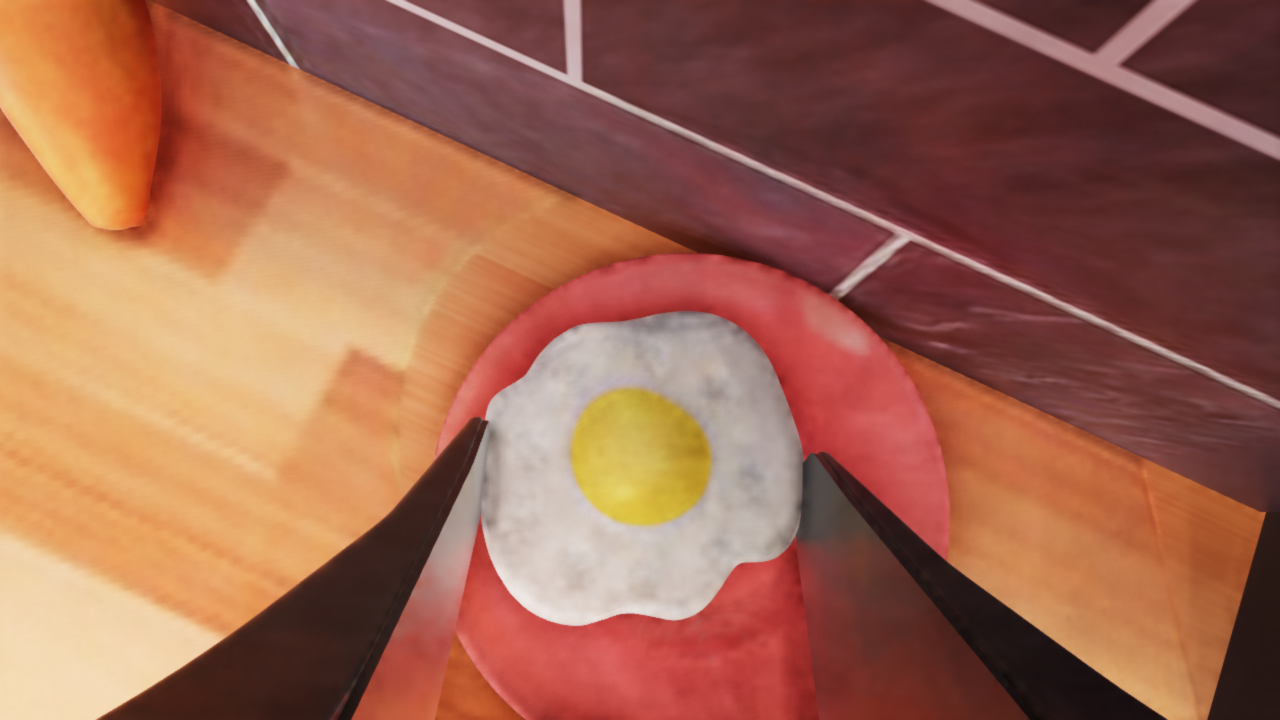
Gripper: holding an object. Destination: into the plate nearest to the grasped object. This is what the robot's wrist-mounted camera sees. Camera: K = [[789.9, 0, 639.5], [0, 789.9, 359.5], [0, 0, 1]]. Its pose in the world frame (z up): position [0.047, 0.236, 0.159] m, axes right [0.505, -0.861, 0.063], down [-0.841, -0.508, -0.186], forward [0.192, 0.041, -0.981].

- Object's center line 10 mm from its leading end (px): (646, 453)
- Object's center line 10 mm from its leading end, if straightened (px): (643, 458)
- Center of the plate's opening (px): (700, 503)

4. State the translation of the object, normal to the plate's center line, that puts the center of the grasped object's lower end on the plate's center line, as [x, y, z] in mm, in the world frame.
[-0.2, -13.8, 0.0]

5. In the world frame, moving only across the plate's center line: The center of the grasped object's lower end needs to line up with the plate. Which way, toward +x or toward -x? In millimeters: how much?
-x, 0.2 mm

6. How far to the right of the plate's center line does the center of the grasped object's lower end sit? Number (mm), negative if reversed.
-11.8

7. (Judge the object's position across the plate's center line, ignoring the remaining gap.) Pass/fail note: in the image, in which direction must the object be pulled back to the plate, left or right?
Right

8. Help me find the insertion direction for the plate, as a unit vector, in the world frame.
[0.00, 0.00, -1.00]
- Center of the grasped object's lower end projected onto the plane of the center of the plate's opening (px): (636, 464)

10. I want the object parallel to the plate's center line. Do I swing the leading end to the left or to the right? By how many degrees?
Right, 3°

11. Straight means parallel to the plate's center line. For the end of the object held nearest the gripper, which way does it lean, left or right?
right

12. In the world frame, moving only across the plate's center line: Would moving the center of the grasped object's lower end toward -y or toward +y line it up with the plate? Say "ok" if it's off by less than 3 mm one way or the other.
-y
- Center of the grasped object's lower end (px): (639, 461)

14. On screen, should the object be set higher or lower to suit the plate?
lower

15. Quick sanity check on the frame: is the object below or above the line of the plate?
Above

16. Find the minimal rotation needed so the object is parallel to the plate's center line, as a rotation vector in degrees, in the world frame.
[0, -6, 0]
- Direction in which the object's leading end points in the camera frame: [-0.11, 0.26, 0.96]

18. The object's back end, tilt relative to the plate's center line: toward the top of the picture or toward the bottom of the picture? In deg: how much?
Up, 5°

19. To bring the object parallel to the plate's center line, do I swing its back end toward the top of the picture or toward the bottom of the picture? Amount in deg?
Down, 5°
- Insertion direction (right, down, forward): [-0.06, 0.19, 0.98]
